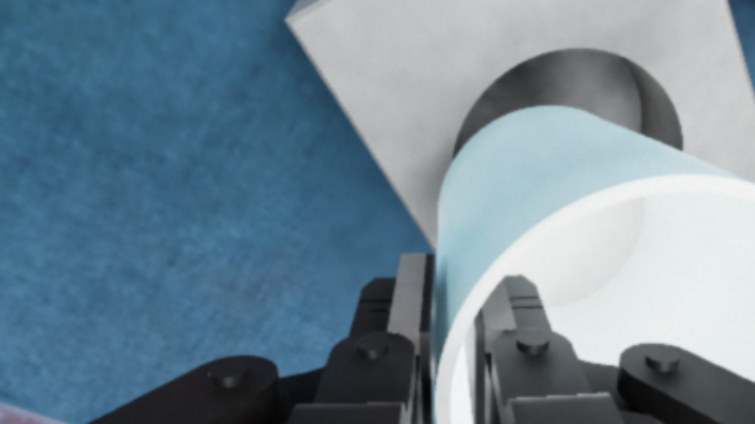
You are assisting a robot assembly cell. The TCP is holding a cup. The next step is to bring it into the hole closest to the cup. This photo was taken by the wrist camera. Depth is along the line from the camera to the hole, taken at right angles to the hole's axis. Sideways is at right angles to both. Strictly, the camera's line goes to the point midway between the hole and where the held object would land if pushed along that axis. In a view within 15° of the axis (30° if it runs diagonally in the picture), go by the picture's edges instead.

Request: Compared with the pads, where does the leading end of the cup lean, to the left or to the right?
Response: left
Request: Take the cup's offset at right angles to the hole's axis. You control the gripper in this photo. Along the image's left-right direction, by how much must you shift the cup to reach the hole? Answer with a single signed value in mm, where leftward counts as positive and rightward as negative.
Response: -13.5 mm
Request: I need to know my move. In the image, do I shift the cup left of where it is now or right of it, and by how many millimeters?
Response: Right of it, 13.5 mm
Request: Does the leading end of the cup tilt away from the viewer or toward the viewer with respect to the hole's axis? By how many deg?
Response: away, 6 deg
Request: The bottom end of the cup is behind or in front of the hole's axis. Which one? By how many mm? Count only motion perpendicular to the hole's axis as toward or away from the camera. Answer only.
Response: behind, 5.2 mm
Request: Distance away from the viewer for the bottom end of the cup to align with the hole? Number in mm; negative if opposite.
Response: -5.2
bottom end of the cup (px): (545, 213)
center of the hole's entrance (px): (570, 170)
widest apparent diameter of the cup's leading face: 215 px
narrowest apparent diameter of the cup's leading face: 199 px
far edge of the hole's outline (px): (619, 256)
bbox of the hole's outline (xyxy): [451, 48, 683, 274]
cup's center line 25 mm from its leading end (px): (563, 241)
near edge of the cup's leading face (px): (488, 123)
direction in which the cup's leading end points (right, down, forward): [-0.17, -0.38, 0.91]
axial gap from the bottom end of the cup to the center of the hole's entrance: 6.3 mm
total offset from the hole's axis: 14.5 mm
